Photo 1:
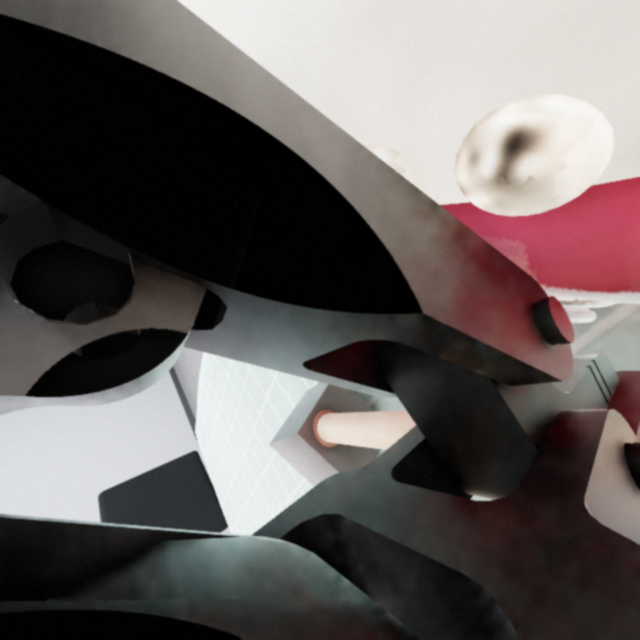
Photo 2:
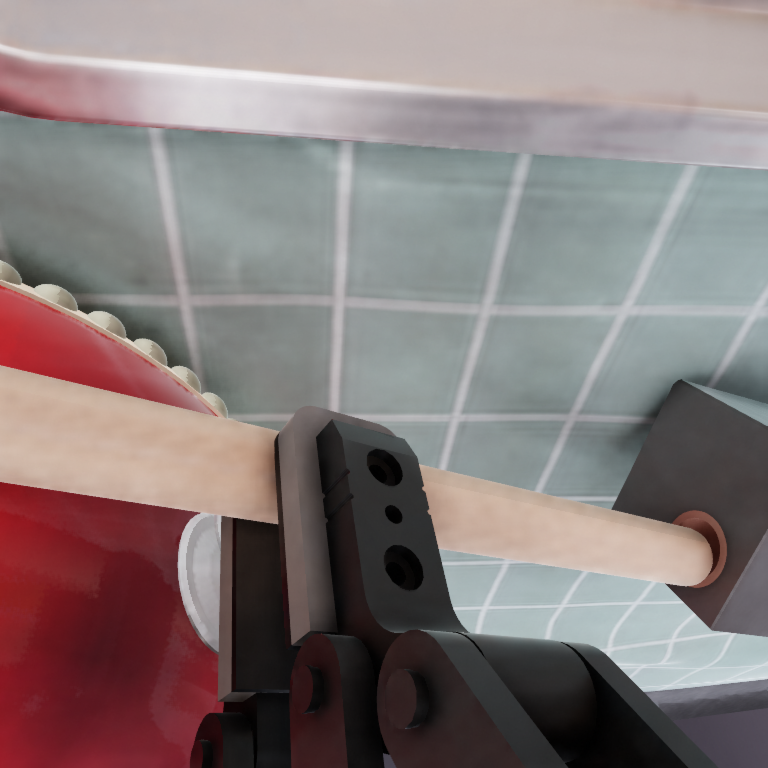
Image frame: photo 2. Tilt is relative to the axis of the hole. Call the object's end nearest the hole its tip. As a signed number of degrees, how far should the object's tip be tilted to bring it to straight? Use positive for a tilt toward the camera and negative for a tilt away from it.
+12°
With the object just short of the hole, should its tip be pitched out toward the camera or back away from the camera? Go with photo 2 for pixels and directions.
Out toward the camera
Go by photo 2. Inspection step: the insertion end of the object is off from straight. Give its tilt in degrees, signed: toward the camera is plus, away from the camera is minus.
-12°
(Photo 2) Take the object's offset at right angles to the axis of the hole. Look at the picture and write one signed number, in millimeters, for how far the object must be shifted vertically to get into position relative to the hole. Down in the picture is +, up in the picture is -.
-2.6 mm
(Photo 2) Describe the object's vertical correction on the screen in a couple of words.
Move it up
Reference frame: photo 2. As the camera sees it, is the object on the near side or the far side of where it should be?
the near side
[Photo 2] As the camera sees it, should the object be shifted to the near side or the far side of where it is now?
the far side
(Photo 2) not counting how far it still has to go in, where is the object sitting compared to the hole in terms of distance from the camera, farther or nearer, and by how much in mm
nearer, 0.7 mm
